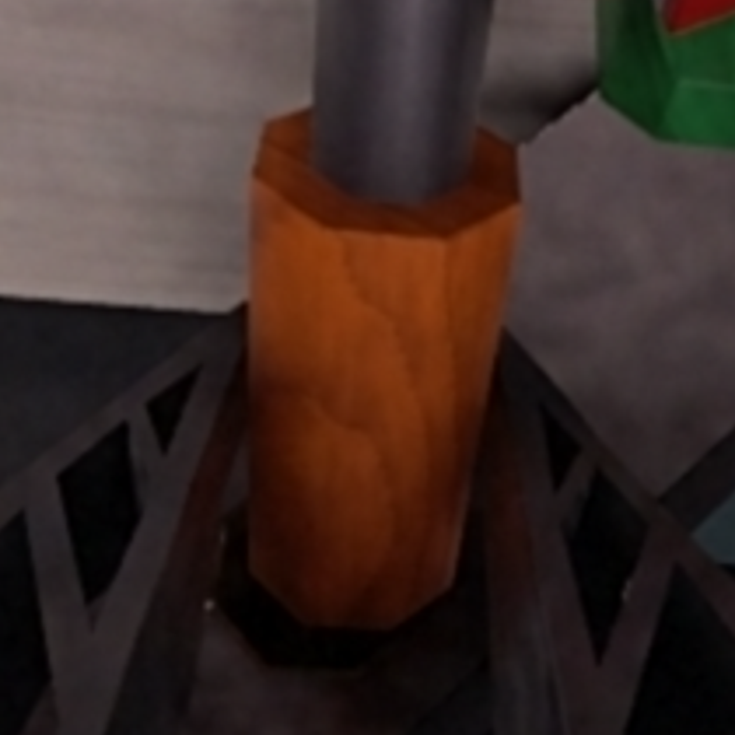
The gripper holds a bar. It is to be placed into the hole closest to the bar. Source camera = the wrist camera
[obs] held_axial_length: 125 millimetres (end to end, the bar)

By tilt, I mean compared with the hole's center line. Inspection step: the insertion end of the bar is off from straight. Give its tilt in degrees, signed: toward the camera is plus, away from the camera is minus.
18°

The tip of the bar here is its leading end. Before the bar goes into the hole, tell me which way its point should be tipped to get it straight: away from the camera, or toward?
Away

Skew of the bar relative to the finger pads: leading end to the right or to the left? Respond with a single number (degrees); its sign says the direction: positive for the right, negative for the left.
0
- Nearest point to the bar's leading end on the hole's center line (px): (318, 550)
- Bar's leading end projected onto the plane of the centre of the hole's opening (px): (355, 563)
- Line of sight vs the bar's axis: 39 degrees
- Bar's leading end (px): (353, 547)
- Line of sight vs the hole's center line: 20 degrees
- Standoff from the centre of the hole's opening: 4.0 mm
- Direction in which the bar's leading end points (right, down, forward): [-0.12, 0.76, 0.64]

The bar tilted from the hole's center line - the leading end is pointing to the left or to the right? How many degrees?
Left, 10 degrees

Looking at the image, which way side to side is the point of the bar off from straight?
Left

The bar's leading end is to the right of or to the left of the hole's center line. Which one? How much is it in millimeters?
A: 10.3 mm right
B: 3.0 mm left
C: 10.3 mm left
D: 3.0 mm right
D

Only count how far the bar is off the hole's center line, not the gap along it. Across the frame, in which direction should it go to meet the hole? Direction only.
left
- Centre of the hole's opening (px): (321, 566)
